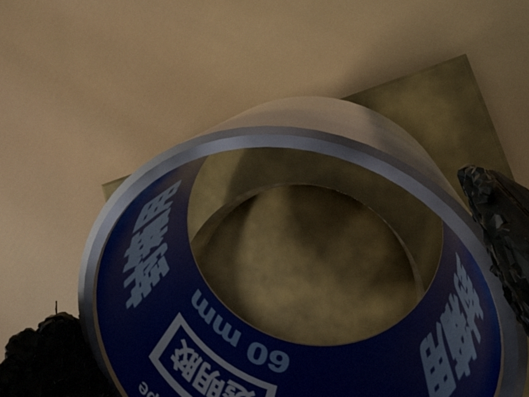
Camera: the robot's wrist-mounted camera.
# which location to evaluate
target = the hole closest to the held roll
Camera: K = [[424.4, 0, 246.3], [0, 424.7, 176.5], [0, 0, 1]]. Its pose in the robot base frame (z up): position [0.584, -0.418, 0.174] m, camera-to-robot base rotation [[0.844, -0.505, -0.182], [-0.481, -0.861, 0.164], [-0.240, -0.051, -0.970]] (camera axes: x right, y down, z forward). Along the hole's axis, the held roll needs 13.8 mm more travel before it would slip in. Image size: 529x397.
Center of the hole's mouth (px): (292, 308)
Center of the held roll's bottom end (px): (306, 235)
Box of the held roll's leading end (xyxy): [178, 96, 454, 353]
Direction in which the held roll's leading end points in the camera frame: [0.24, -0.27, 0.93]
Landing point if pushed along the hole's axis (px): (310, 232)
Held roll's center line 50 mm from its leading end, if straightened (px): (278, 257)
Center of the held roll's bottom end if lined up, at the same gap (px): (286, 319)

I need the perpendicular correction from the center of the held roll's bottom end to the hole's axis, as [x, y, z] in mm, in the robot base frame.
[-17.9, -19.1, 0.0]

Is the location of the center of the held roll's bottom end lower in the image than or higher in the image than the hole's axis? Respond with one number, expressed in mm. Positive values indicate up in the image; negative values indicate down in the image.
25.5

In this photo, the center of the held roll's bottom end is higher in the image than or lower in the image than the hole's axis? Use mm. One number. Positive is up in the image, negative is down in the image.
25.5

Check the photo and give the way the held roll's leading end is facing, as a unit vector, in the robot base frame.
[0.17, 0.27, -0.95]

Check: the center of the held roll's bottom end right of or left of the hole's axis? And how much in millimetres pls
Right, 6.1 mm

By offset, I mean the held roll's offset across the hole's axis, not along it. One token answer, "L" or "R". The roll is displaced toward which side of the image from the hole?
R

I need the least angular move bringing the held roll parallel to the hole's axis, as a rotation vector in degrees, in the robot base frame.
[-16, 10, 0]

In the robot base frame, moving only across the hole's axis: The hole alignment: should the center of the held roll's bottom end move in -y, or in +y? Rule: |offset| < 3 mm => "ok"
-y

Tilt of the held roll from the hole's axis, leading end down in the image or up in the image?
Up

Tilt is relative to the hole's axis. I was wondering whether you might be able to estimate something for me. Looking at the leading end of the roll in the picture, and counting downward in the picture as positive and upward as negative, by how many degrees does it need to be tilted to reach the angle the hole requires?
+18°
